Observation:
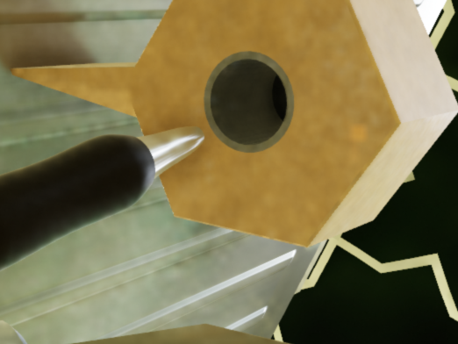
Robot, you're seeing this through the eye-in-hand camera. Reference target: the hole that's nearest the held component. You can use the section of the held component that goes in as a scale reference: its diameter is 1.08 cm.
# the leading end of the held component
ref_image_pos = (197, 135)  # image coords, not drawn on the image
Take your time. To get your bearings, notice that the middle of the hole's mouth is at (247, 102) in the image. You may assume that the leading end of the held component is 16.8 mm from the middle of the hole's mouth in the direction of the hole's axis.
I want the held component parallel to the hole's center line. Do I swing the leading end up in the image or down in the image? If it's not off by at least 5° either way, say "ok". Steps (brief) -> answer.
Leading end at (197, 135)
30 mm back along its center line: (64, 193)
If it were straight, that would be at (73, 157)
The difference has a component of 34.3 px down in the image
At about 7.74 px/mm, that's 34.3 / 7.74 = 4.4 mm
Its tail end leans asin(4.4 / 30) = 8° that way, so its leading end points up in the image
So: Down
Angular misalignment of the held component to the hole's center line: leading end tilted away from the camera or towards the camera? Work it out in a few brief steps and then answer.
Leading end at (197, 135)
30 mm back along its center line: (64, 193)
If it were straight, that would be at (73, 157)
The difference has a component of 16.7 px away from the camera
At about 5.93 px/mm, that's 16.7 / 5.93 = 2.8 mm
Its tail end leans asin(2.8 / 30) = 5° that way, so its leading end points towards the camera
So: Towards
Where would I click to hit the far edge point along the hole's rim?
(210, 108)
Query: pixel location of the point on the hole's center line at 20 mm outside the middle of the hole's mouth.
(181, 111)
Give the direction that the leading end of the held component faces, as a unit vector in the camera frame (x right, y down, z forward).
[0.66, -0.28, 0.70]
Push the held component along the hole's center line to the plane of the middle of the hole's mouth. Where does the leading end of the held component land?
(251, 125)
